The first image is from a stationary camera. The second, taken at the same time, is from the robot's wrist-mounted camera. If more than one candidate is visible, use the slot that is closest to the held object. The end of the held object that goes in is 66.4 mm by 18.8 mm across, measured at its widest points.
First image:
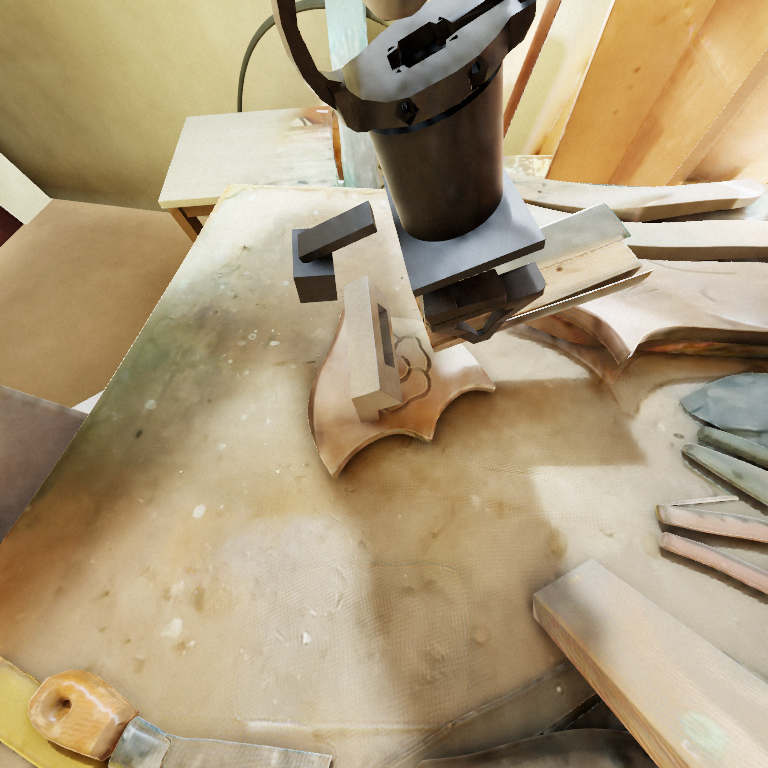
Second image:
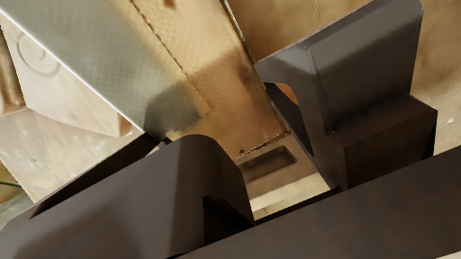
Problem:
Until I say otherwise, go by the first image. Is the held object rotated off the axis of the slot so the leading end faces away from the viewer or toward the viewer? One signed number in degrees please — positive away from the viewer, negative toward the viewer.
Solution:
-12
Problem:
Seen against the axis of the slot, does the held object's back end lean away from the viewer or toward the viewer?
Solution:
away
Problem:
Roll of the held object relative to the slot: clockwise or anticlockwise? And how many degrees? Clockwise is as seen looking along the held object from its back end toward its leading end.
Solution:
anticlockwise, 1°
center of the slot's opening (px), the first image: [385, 334]
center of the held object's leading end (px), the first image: [422, 319]
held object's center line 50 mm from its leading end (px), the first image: [479, 297]
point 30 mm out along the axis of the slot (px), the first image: [415, 322]
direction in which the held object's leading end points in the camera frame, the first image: [-0.92, 0.32, 0.21]
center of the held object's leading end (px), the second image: [242, 146]
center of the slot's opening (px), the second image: [256, 167]
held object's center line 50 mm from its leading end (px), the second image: [201, 94]
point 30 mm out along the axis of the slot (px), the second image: [245, 150]
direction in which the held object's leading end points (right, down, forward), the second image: [0.51, 0.65, 0.56]
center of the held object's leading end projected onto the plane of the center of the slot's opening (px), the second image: [256, 167]
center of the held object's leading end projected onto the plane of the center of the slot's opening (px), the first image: [385, 334]
